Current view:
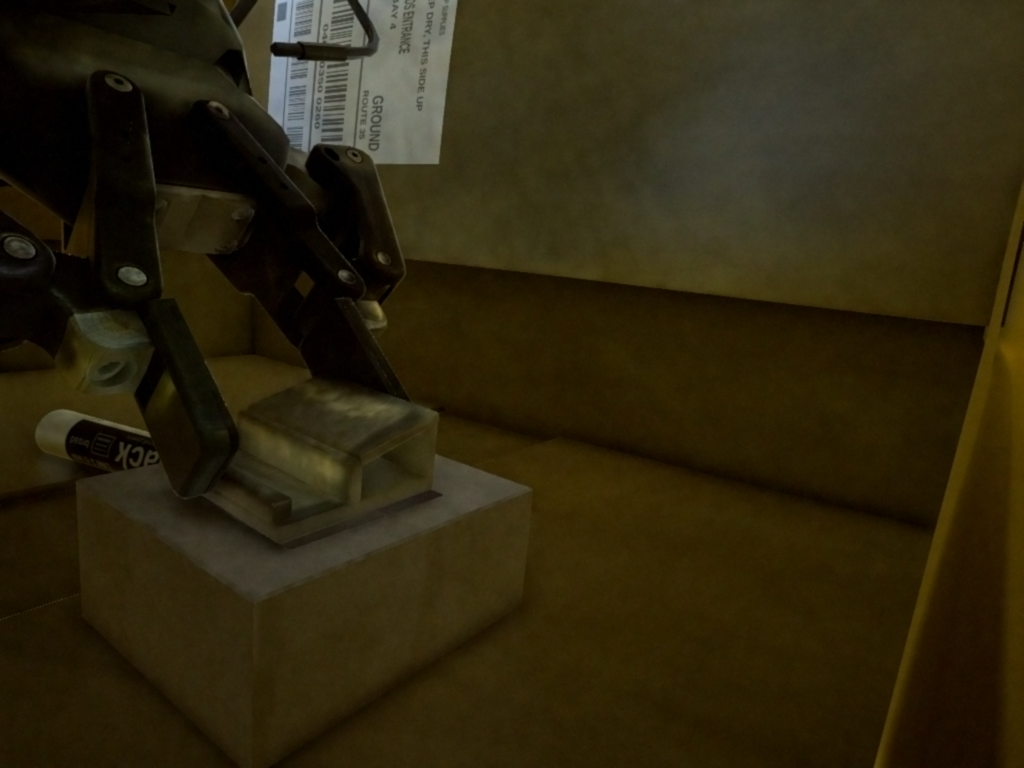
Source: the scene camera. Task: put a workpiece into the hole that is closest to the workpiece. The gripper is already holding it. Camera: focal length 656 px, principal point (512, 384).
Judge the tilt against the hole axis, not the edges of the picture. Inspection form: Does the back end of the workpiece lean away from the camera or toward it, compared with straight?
The back end leans 2° toward the camera.
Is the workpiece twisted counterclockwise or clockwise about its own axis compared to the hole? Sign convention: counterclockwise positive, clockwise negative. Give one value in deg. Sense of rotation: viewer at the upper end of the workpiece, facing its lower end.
0
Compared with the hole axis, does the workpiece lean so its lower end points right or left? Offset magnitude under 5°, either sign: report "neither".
neither
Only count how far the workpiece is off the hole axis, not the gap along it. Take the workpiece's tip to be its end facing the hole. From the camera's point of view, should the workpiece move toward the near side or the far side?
Toward the far side.
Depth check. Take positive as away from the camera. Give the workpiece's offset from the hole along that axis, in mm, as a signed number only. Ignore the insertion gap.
-2
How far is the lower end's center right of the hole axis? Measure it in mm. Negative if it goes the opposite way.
-2
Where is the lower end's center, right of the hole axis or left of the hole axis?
Left
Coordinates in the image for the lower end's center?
(304, 483)
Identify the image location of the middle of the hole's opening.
(313, 489)
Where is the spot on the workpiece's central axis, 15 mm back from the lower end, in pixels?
(306, 422)
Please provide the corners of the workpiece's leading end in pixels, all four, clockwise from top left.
(168, 476), (322, 439), (433, 489), (278, 546)
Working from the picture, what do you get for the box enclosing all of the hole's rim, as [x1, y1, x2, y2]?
[175, 449, 444, 550]
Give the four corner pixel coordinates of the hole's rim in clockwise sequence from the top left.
(175, 484), (330, 449), (444, 495), (290, 550)
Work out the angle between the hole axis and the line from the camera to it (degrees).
68°
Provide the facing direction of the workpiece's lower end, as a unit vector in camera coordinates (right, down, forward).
[-0.11, 0.96, 0.24]
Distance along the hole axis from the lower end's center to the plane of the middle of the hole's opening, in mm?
2 mm
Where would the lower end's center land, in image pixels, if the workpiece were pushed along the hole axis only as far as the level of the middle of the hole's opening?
(304, 492)
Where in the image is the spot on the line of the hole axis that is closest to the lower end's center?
(314, 480)
